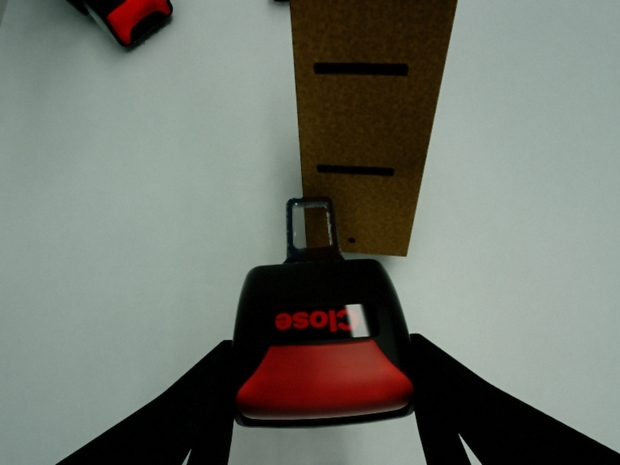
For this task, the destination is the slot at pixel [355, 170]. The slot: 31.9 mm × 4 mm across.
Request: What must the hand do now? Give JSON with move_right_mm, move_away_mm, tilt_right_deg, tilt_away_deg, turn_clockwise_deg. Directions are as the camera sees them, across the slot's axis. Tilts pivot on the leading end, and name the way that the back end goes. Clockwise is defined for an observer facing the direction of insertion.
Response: {"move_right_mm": 16.9, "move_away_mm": -10.3, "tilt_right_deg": -11, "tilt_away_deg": -1, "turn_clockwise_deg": -1}
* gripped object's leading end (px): (309, 198)
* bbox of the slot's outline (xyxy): [316, 164, 393, 175]
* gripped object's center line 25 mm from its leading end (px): (312, 242)
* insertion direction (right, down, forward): [0.14, -0.70, 0.70]
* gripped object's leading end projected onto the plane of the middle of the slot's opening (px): (312, 183)
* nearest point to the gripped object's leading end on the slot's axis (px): (353, 185)
